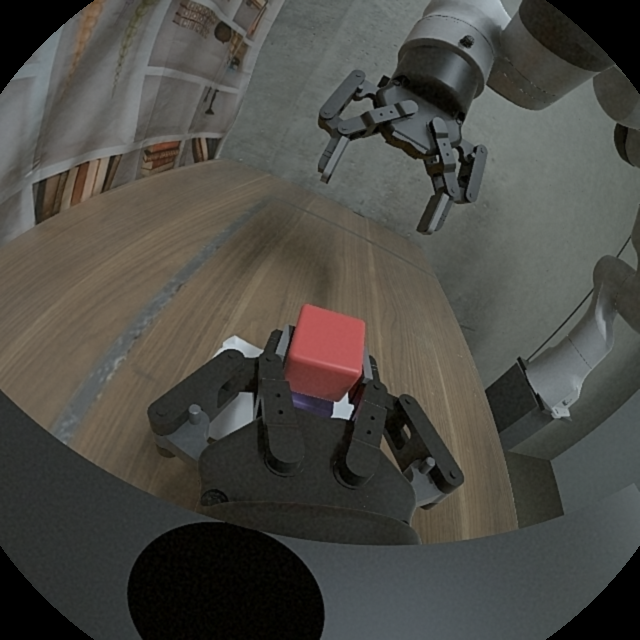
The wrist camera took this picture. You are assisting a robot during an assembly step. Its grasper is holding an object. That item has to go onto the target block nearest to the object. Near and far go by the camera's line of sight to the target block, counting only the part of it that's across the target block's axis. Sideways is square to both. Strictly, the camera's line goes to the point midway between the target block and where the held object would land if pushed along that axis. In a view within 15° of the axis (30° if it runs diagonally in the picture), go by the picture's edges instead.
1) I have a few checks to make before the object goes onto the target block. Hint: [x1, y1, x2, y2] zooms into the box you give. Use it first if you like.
[220, 310, 350, 440]
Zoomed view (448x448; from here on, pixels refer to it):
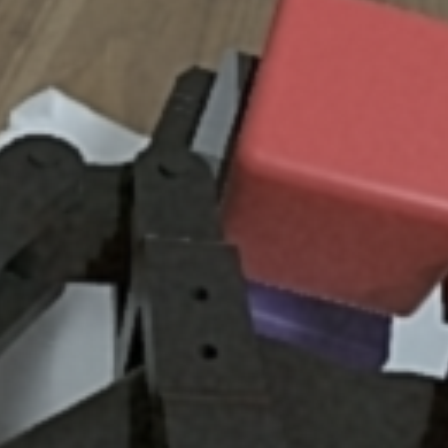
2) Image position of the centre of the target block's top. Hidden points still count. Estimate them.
(312, 253)
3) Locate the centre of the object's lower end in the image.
(326, 209)
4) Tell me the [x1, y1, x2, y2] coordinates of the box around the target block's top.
[205, 153, 402, 360]
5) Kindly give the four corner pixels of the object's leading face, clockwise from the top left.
(250, 103), (432, 153), (410, 323), (204, 270)
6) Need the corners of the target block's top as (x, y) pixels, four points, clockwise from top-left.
(241, 153), (402, 214), (391, 360), (205, 298)
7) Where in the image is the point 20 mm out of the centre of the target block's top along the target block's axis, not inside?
(352, 199)
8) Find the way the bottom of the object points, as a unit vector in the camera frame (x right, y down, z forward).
[-0.24, 0.62, 0.74]
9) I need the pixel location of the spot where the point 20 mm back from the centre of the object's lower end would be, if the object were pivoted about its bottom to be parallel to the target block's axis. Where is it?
(369, 148)
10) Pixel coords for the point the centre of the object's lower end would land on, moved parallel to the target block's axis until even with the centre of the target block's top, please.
(299, 248)
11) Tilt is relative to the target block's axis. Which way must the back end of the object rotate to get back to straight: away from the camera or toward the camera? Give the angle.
Away from the camera, 13°
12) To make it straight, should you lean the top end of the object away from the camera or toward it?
away
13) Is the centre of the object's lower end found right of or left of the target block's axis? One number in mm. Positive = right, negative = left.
-3.0
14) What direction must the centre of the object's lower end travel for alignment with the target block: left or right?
Right
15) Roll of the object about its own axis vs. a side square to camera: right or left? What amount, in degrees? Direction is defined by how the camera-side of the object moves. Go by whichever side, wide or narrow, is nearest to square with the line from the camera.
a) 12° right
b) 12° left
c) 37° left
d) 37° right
a
